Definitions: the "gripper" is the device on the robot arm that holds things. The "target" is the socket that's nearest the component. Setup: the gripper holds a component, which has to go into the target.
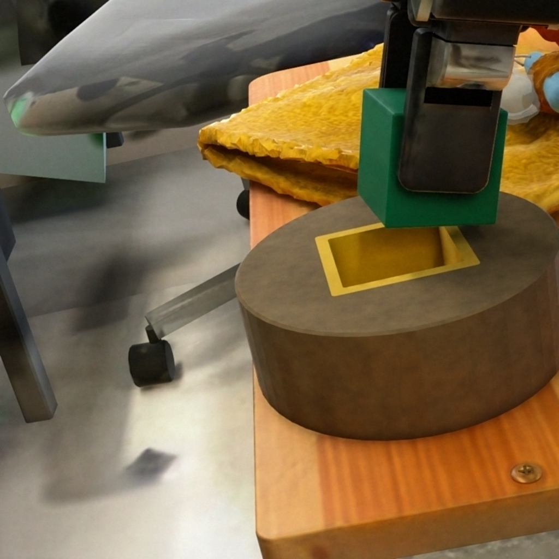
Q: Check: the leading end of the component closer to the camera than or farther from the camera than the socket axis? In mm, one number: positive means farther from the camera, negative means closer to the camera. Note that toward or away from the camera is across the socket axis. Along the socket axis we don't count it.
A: 1

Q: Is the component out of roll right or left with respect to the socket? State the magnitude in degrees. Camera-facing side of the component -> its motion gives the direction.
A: Right, 6 degrees

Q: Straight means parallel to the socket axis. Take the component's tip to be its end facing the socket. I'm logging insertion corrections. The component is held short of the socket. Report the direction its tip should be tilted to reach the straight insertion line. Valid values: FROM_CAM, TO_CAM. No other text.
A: FROM_CAM

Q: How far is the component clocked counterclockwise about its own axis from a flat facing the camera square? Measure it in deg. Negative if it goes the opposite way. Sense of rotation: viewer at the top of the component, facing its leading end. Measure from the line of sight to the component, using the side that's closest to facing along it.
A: 19

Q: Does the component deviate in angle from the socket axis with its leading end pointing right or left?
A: Left
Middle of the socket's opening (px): (392, 249)
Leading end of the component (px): (423, 208)
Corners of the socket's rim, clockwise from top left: (327, 239), (436, 215), (464, 261), (343, 288)
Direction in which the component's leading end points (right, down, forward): [-0.02, 0.92, 0.39]
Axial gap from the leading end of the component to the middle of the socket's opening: 10 mm
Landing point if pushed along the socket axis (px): (428, 241)
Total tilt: 13 degrees
